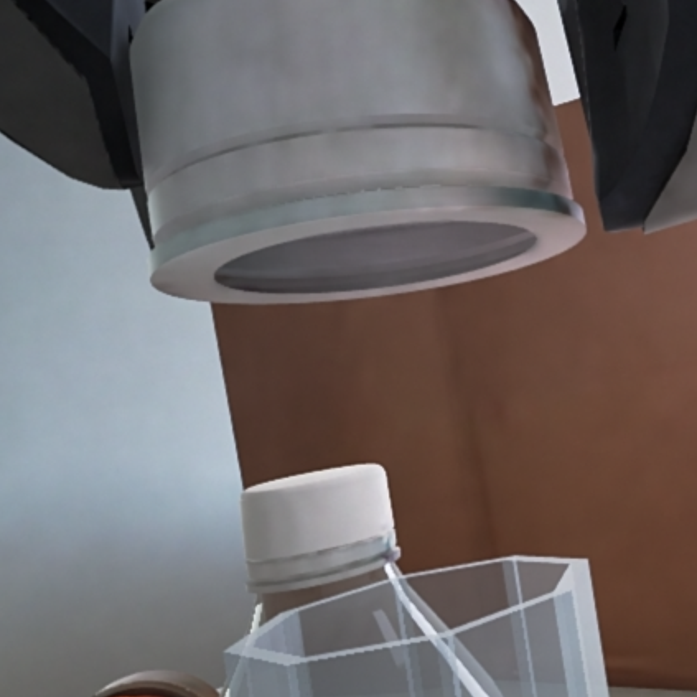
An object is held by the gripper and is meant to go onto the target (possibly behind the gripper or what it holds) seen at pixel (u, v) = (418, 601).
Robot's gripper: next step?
Tilt the object's top 6° nearer to the camera, pivoting on its leading end. Move the object 1 mm to the left and 3 mm nearer to the camera. Then push it straight on.
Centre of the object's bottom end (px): [383, 260]
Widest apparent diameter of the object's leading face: 440 px
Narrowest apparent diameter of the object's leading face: 84 px
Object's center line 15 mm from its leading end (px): [358, 87]
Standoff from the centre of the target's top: 27 mm
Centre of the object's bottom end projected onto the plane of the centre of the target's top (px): [432, 591]
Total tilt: 6°
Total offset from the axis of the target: 3 mm
